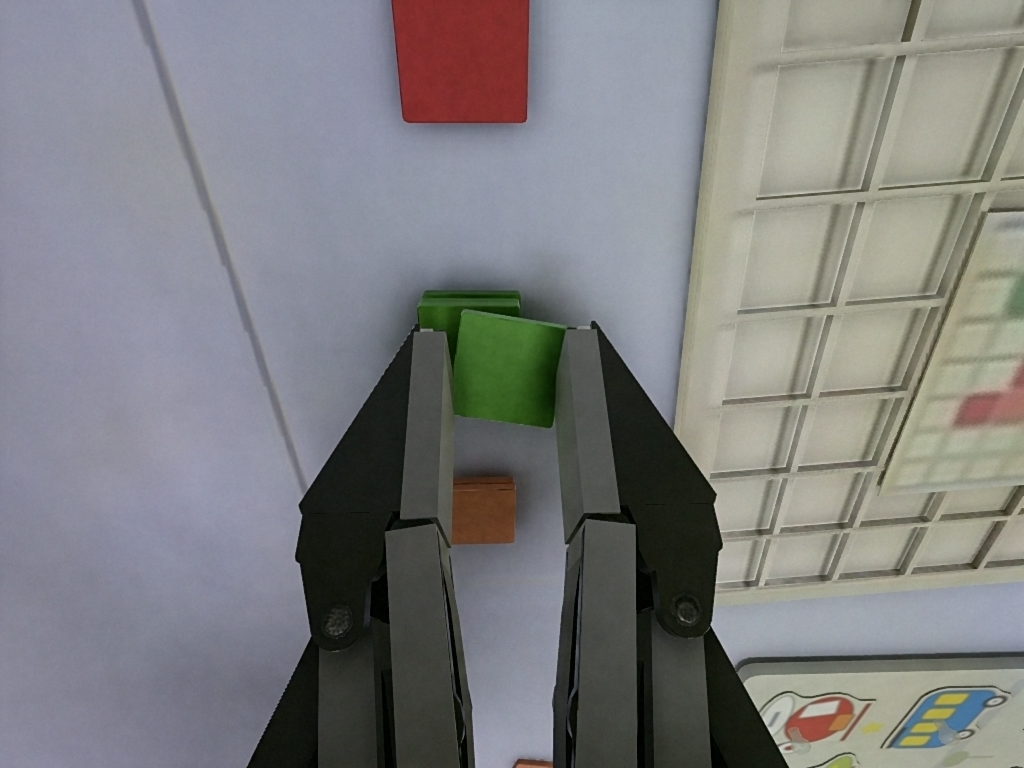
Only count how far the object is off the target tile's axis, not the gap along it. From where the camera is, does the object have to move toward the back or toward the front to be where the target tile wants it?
back

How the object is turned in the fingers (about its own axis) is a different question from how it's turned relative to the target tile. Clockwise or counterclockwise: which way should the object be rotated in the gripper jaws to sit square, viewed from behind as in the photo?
Counterclockwise

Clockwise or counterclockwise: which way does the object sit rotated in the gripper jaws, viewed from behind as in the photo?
Clockwise

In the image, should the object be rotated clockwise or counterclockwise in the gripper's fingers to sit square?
counterclockwise

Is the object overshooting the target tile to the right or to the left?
right

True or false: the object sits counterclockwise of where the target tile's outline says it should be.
False.

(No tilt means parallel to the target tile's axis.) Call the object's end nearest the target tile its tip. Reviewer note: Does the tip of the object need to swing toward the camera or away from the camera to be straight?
The tip needs to swing 6.4° toward the camera.

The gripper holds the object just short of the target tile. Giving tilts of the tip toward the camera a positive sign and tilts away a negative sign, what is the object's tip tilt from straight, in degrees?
-6.4°

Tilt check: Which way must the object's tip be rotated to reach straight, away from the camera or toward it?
The tip must be rotated 6.4° toward the camera.
